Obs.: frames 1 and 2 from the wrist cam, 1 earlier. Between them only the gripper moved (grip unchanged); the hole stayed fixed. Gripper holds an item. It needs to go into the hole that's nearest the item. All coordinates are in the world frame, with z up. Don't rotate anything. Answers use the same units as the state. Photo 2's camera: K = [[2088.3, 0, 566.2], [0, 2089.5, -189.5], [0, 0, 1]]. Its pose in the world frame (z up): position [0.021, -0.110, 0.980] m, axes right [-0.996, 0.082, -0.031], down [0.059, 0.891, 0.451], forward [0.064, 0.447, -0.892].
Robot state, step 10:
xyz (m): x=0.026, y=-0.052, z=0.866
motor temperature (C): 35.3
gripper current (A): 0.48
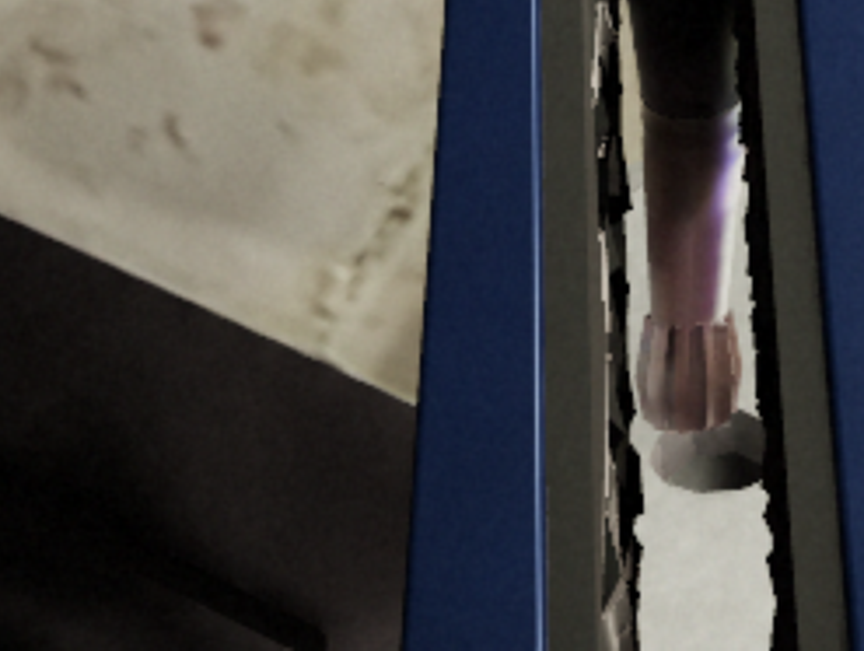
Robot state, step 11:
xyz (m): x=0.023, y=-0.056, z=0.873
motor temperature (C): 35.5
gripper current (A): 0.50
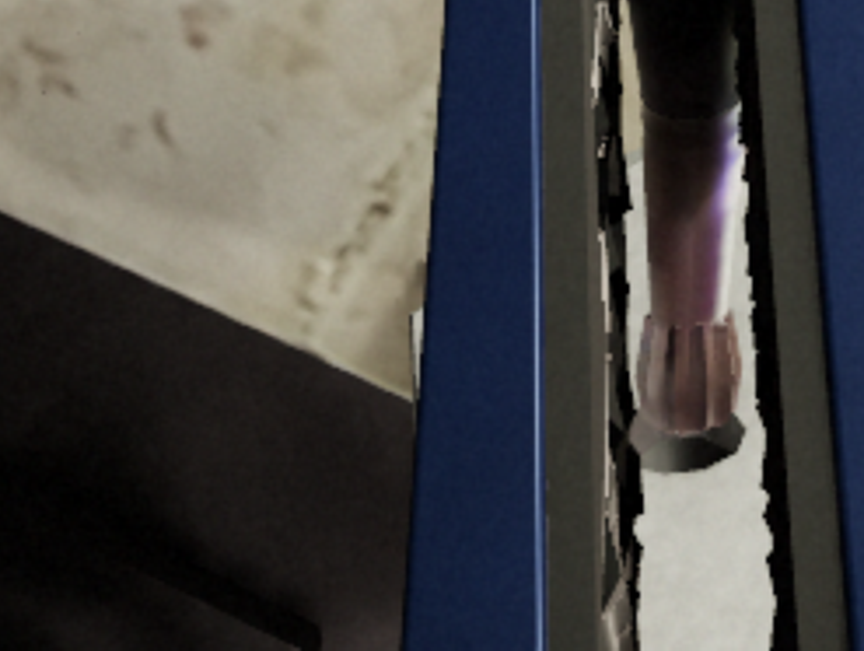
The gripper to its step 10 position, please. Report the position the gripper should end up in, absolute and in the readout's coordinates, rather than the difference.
x=0.026, y=-0.052, z=0.866
